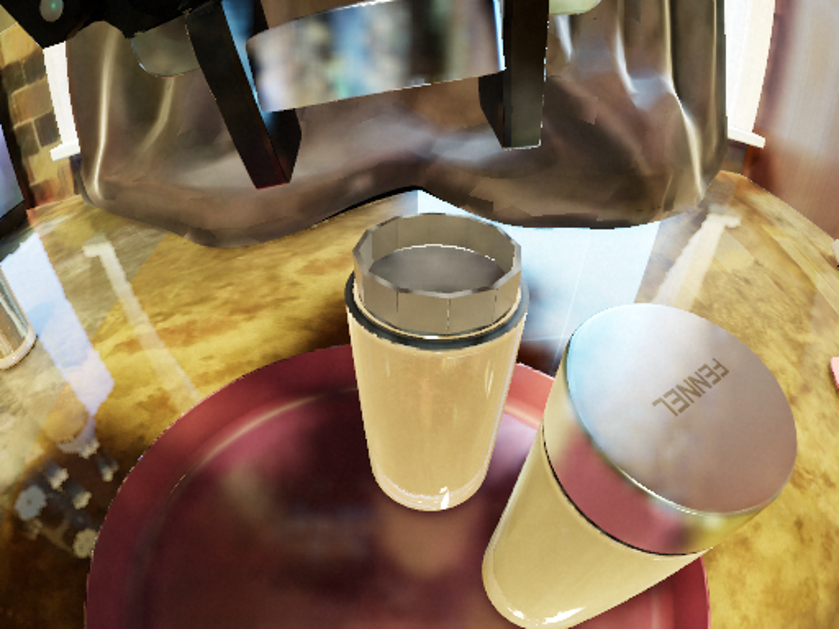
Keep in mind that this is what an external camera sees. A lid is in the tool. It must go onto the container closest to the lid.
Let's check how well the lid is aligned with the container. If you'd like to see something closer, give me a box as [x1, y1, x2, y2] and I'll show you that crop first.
[140, 0, 630, 490]
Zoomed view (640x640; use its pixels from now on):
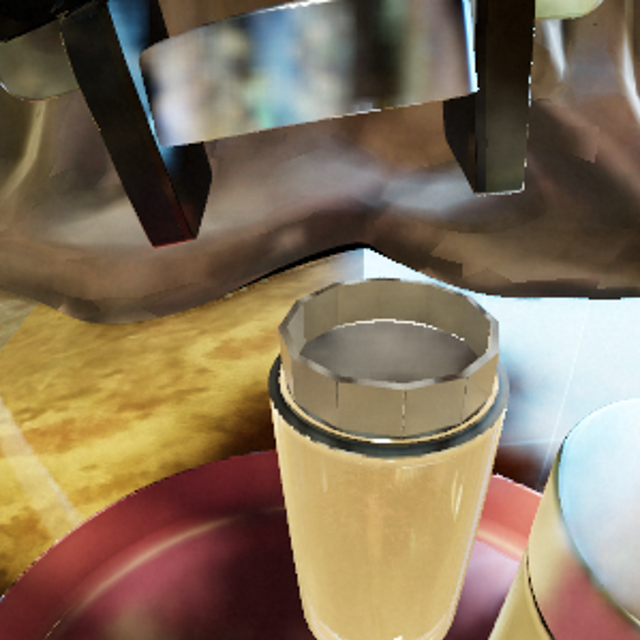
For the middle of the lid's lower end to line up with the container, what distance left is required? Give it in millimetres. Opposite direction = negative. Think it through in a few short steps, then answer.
Bottom at (317, 105), container at (391, 322)
Gap along the axis ≈ 36.1 mm
Pushed straight on, it lands at (324, 331)
Its miss has a component of 66.9 px left
Scale that way ≈ 6.05 px/mm
Offset = 66.9 / 6.05 = 11.1 mm
=> -11.1
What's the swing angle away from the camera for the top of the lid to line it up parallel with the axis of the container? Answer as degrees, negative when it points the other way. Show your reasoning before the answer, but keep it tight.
If it were straight, the lid would be seen about 84° from end-on
It's seen about 86° from end-on
Its top leans 86 - 84 = 2° farther from the camera, so its bottom points closer to the camera
=> -2
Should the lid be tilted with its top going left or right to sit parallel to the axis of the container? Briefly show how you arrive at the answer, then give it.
Bottom at (317, 105)
10 mm back along its center line: (304, 36)
If it were straight, that would be at (315, 35)
The difference has a component of 10.9 px left
At about 7.62 px/mm, that's 10.9 / 7.62 = 1.4 mm
Its top leans asin(1.4 / 10) = 8° that way, so its bottom points right
=> Right
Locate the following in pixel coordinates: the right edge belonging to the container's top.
(500, 324)
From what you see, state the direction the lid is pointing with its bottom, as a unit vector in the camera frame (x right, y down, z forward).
[0.14, 0.78, 0.61]
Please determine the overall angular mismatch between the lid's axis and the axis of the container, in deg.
8°
